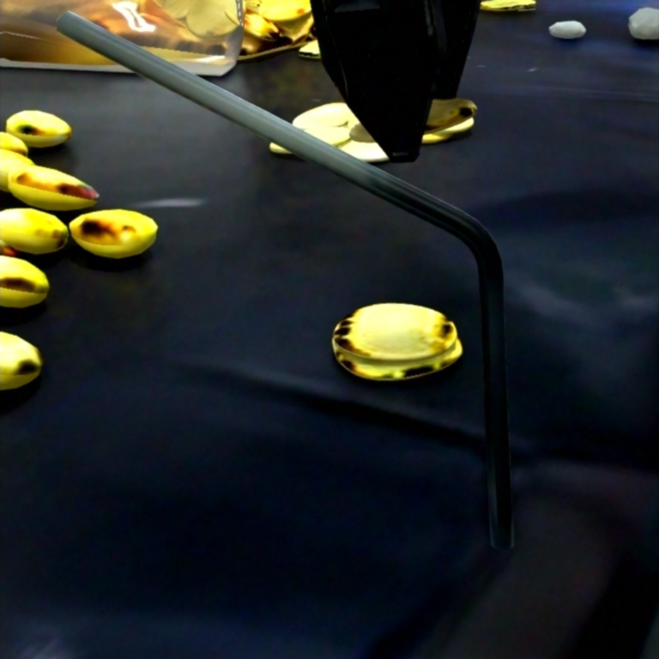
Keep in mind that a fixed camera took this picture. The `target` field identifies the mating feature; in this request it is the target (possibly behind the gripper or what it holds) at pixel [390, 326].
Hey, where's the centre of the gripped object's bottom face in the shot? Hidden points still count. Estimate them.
(413, 127)

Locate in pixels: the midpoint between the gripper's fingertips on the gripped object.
(423, 137)

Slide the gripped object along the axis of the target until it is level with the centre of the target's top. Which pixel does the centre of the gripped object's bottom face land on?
(414, 319)

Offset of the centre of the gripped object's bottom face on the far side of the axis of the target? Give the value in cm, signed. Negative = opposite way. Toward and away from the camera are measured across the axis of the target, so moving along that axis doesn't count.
0.44

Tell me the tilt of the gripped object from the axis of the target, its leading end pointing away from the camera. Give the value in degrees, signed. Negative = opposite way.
-3.3

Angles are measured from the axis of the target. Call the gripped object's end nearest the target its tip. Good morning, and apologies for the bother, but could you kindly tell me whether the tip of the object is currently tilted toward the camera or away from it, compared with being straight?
Toward

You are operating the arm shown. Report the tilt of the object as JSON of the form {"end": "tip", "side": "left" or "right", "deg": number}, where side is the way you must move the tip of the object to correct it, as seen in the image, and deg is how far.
{"end": "tip", "side": "left", "deg": 11.4}

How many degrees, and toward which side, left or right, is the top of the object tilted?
11.4 degrees, left
